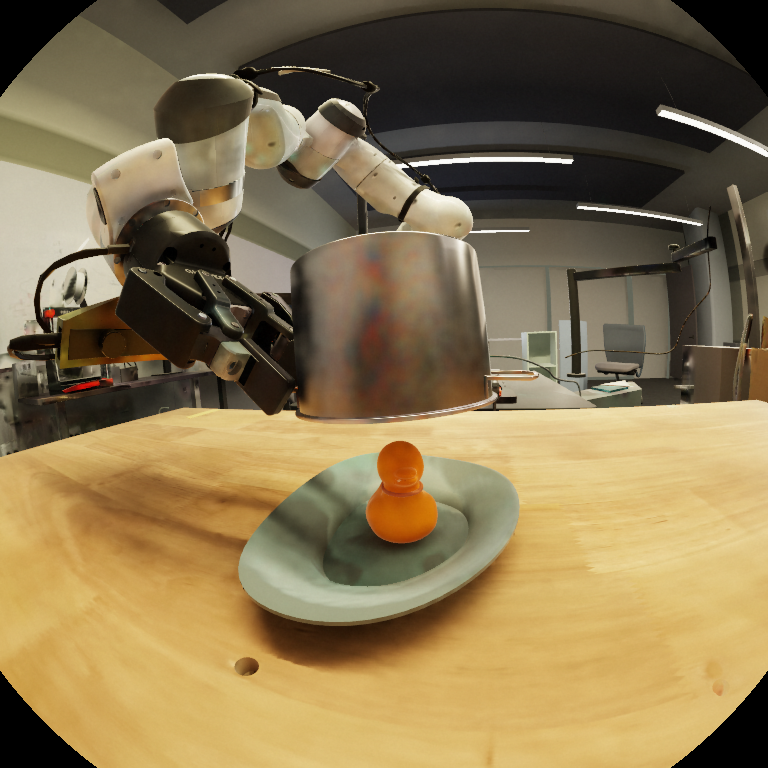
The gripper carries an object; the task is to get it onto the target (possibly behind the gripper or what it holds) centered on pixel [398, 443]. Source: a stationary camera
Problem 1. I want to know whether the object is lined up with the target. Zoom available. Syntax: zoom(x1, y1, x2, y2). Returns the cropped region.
zoom(250, 260, 530, 540)
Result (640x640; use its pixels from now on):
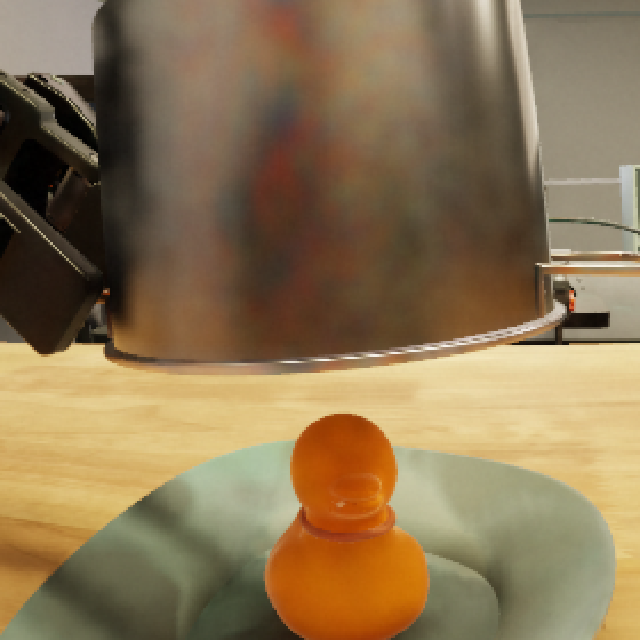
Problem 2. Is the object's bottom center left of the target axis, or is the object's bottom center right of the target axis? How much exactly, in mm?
0.5 mm left
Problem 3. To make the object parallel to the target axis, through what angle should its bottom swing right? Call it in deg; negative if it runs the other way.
-3
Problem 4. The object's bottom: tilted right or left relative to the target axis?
Right
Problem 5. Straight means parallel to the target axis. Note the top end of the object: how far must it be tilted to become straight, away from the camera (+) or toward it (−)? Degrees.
-3°
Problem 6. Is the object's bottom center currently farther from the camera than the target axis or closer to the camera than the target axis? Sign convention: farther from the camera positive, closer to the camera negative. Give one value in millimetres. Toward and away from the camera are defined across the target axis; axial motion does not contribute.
-0.2
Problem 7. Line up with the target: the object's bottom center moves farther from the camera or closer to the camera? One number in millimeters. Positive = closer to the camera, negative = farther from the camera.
-0.2
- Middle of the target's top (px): x=340, y=420
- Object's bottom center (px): x=334, y=330
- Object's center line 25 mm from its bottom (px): x=323, y=211
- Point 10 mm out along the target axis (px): x=338, y=375
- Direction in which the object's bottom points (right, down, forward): [0.09, 0.99, 0.07]
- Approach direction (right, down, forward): [0.05, 0.99, 0.11]
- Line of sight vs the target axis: 73°
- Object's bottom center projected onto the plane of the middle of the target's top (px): x=338, y=420
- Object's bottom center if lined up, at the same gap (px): x=336, y=330
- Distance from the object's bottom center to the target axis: 0.5 mm
